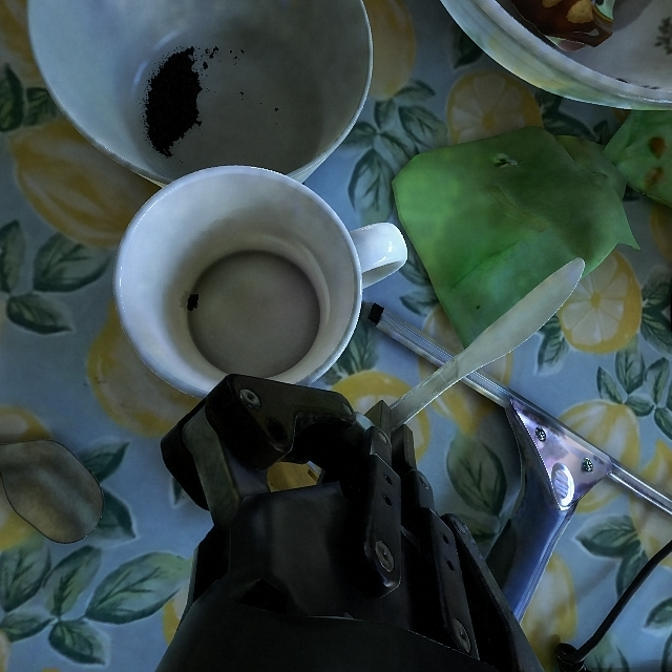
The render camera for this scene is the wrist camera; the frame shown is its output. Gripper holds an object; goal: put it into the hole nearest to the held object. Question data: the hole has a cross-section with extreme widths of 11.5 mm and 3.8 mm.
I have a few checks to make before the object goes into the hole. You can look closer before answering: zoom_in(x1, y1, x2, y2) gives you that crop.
zoom_in(260, 420, 370, 530)
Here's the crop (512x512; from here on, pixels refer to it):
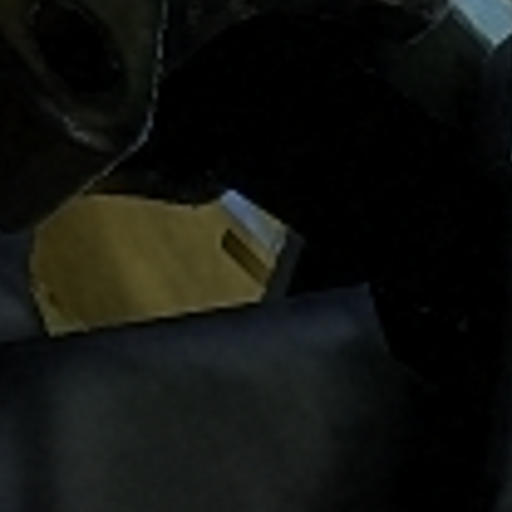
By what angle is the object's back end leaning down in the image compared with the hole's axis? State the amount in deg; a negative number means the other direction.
0
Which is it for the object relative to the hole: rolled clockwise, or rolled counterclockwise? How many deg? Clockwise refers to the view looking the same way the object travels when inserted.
25° clockwise
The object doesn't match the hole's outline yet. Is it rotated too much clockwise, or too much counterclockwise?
It's rotated too much clockwise.
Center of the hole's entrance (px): (259, 272)
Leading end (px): (279, 254)
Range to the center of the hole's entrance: 20.4 cm
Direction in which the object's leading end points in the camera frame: [-0.72, 0.64, 0.25]
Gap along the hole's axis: 2 mm
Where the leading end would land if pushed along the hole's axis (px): (265, 265)
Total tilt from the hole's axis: 0°
